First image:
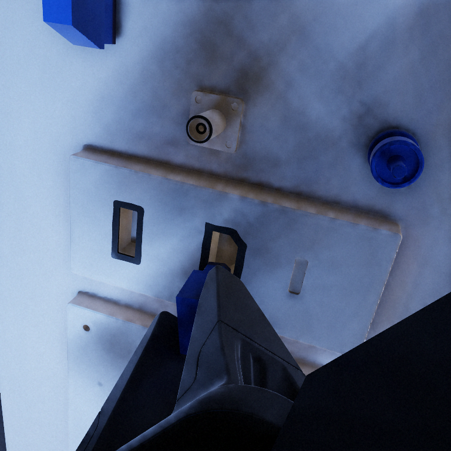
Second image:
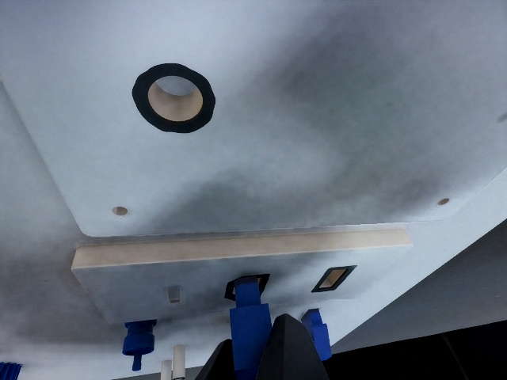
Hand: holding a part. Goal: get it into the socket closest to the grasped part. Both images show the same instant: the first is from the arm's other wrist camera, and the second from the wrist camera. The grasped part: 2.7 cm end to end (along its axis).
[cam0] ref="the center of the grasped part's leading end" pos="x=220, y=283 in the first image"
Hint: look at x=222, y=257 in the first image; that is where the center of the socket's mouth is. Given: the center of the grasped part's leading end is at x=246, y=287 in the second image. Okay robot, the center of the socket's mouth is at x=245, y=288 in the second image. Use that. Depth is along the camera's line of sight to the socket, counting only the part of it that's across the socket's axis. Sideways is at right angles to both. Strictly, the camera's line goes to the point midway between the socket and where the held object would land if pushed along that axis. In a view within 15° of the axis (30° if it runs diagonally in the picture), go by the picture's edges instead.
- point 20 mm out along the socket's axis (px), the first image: x=203, y=285
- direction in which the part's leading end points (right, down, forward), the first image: [0.26, -0.38, 0.89]
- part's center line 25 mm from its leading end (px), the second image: x=256, y=367
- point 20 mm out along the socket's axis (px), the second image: x=253, y=345
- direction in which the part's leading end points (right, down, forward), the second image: [-0.14, -0.73, 0.67]
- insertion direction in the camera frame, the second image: [-0.16, -0.74, 0.65]
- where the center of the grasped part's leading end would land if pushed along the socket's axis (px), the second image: x=244, y=279
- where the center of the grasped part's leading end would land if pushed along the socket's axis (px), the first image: x=222, y=279
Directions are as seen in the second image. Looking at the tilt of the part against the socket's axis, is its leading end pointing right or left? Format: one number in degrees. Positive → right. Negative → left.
1
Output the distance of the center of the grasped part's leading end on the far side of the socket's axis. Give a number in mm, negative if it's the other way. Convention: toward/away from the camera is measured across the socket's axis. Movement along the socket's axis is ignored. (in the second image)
-9
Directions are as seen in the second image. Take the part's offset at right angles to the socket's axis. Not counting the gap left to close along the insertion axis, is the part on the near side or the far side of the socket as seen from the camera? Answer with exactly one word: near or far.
near
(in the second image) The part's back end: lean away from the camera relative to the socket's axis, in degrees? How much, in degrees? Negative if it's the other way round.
-1
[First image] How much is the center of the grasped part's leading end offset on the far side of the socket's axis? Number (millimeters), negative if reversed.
8
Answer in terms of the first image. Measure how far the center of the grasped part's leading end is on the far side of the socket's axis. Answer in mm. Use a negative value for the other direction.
8
